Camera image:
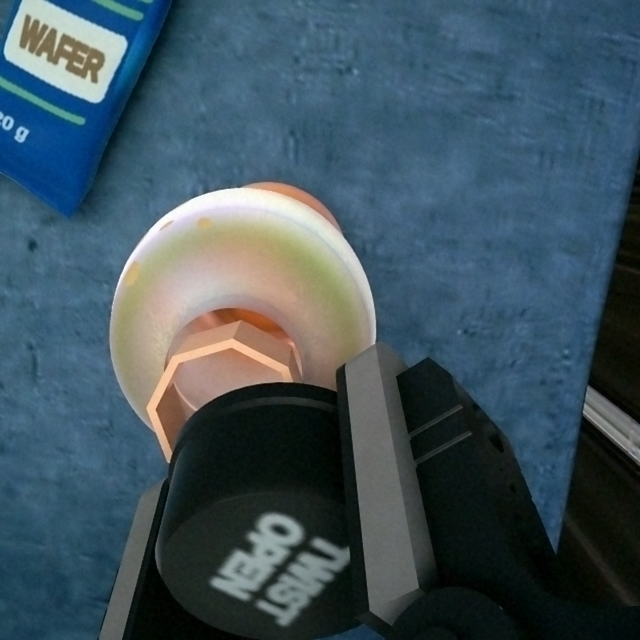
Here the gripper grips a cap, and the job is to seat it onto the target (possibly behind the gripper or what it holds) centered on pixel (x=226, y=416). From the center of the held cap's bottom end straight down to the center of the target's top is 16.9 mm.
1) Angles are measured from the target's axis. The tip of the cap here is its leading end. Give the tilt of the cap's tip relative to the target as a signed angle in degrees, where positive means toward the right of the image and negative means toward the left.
-4°
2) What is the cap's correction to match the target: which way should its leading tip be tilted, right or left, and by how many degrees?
Right, 4 degrees
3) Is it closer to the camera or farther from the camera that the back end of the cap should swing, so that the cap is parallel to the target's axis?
Closer
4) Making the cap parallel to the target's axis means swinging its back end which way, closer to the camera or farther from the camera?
Closer
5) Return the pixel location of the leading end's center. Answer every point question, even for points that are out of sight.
(286, 470)
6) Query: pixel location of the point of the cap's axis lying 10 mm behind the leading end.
(282, 528)
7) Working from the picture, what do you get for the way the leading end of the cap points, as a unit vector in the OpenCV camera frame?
[0.00, -0.54, 0.84]
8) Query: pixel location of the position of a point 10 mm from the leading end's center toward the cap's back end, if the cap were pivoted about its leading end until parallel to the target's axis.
(282, 508)
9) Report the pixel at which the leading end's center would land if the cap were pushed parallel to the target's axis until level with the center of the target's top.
(290, 423)
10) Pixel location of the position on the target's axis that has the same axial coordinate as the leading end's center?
(209, 462)
